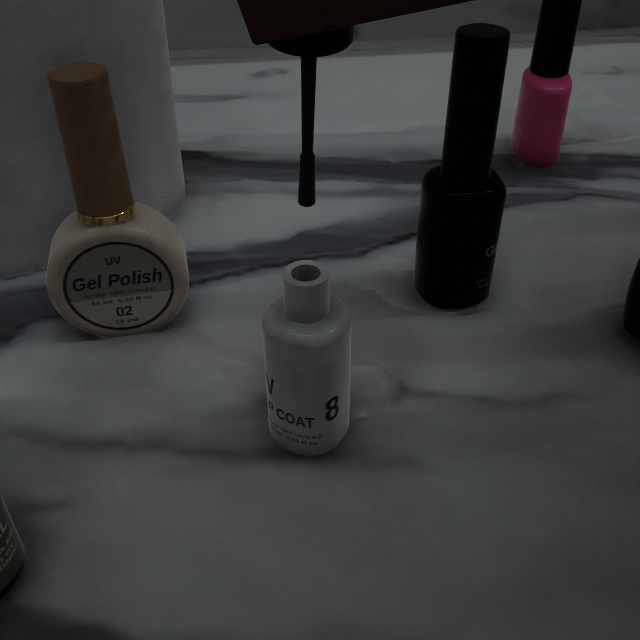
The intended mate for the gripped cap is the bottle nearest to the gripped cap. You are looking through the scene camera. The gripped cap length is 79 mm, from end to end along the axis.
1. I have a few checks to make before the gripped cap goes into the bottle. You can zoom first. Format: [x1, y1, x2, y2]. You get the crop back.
[220, 110, 480, 370]
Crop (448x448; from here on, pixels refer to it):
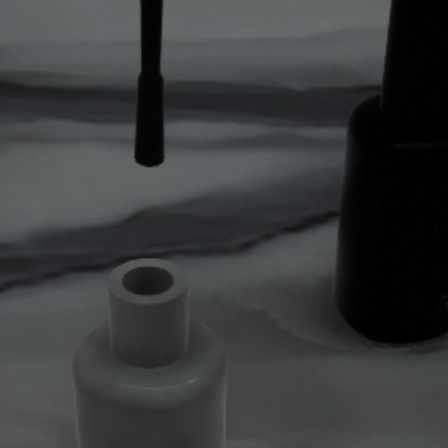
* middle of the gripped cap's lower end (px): (149, 158)
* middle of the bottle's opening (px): (147, 280)
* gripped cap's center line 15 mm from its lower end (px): (150, 56)
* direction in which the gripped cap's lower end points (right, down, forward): [-0.02, 0.71, 0.71]
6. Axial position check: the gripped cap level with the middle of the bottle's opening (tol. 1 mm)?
no
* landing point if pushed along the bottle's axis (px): (151, 272)
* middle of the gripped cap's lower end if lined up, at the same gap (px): (145, 165)
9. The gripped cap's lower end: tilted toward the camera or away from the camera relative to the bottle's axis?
away
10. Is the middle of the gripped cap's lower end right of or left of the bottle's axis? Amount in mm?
right, 1 mm
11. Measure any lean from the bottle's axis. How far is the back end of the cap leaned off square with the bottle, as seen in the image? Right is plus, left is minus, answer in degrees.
2°
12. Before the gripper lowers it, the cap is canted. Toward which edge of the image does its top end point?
Right
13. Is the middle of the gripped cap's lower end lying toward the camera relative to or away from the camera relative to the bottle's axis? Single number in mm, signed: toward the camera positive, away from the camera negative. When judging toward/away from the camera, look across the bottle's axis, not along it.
-2
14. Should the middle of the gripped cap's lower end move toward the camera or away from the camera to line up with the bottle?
toward
